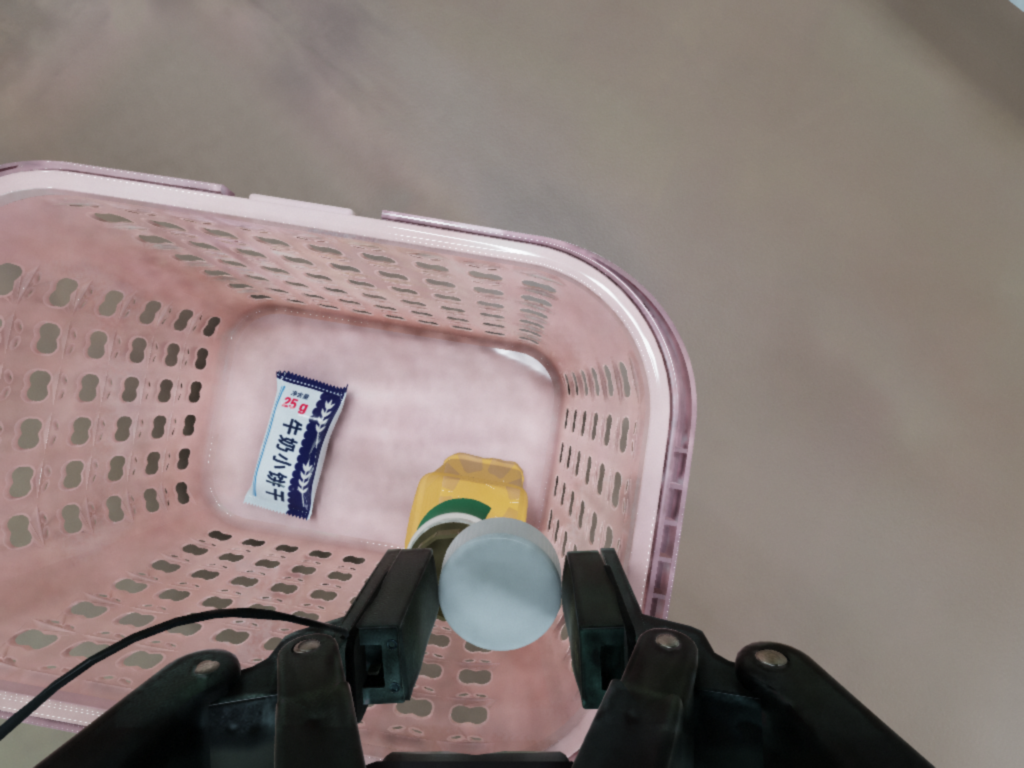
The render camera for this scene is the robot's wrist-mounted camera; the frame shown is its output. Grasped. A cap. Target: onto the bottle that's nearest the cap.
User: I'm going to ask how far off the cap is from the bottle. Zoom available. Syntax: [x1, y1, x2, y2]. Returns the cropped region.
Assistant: [370, 390, 690, 710]
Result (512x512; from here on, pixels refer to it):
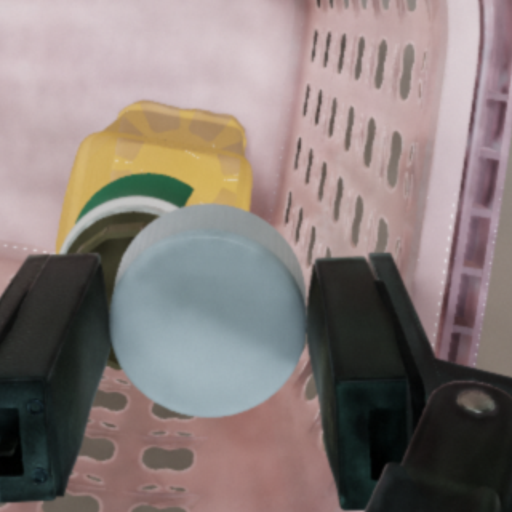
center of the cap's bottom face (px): (210, 294)
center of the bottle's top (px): (129, 300)
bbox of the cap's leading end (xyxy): [115, 202, 305, 383]
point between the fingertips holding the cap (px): (210, 295)
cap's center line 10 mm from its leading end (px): (208, 319)
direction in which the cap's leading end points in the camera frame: [0.02, -0.12, 0.99]
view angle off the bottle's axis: 21°
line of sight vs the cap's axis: 28°
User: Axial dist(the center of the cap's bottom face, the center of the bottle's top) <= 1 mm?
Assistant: no
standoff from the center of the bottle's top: 26.6 mm
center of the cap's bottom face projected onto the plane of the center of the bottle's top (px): (213, 255)
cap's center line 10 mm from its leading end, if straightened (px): (208, 312)
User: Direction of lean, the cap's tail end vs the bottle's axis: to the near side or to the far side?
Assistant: far side
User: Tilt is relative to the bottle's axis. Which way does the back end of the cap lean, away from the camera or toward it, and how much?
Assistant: Away from the camera, 8 degrees.
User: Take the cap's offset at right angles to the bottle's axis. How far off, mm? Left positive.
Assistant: -17.0 mm
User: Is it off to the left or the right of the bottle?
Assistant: right
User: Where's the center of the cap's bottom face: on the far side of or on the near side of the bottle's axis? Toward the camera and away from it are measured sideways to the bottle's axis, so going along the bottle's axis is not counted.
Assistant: near side
